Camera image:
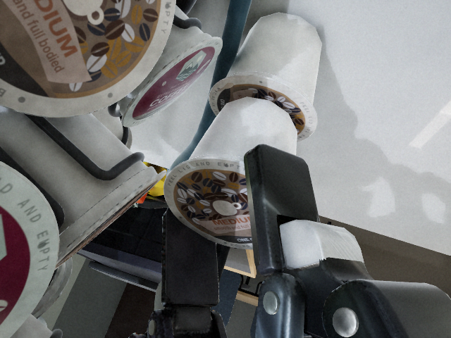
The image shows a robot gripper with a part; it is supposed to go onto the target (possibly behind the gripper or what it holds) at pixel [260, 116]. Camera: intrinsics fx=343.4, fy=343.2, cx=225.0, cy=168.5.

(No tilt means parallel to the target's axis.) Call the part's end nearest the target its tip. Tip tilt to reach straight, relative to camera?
19.1° toward the camera.

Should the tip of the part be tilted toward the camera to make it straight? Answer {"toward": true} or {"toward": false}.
{"toward": true}

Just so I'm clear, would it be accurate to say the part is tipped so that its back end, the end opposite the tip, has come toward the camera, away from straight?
Yes
